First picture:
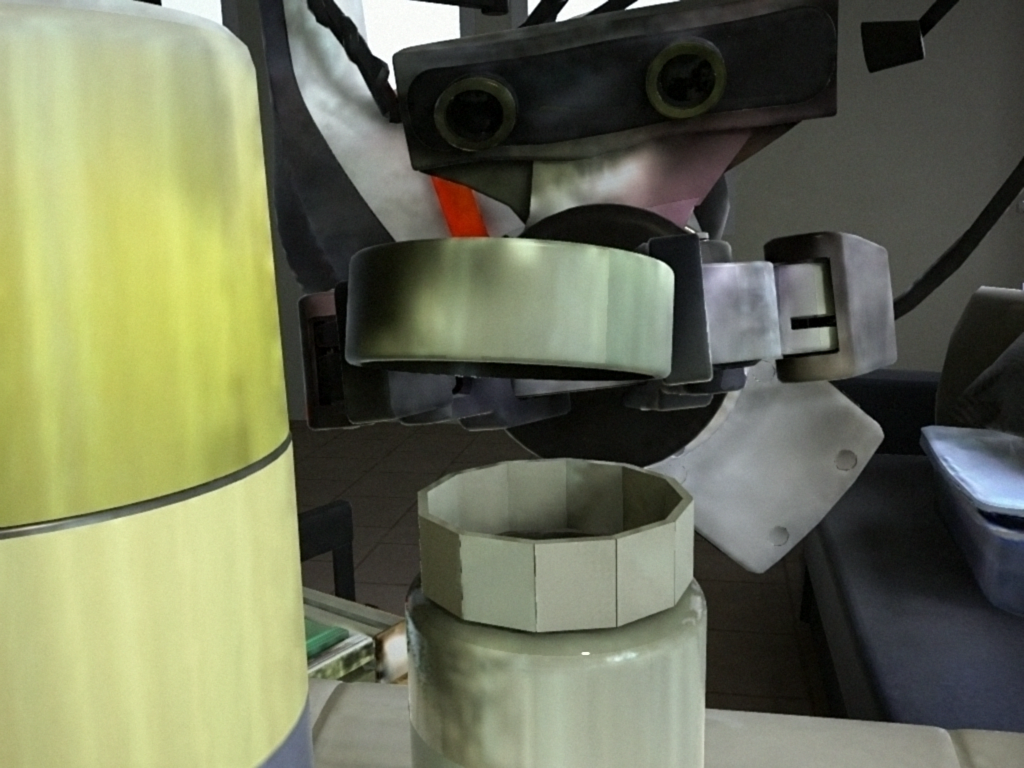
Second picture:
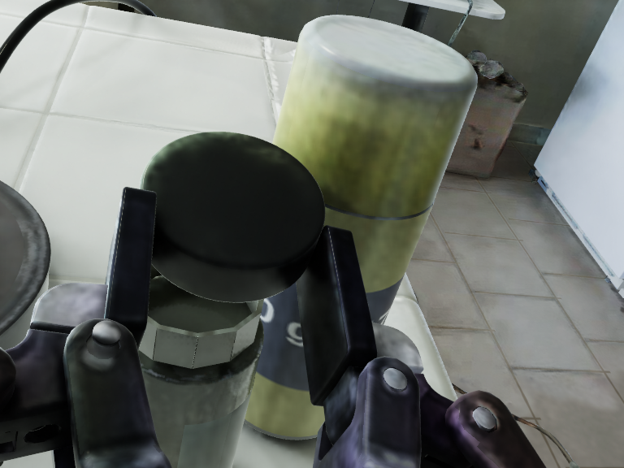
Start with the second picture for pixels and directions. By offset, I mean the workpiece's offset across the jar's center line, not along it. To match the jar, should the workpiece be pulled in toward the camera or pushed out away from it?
Pulled in
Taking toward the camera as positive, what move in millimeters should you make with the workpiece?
2 mm
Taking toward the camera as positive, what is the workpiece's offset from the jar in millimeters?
-2 mm
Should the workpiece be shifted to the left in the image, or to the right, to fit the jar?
It should be shifted to the left.
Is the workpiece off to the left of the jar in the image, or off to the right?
It's off to the right.
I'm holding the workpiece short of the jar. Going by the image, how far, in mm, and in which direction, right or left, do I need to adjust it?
6 mm, left
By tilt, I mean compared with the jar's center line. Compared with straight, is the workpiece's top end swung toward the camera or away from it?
The top end is swung toward the camera.
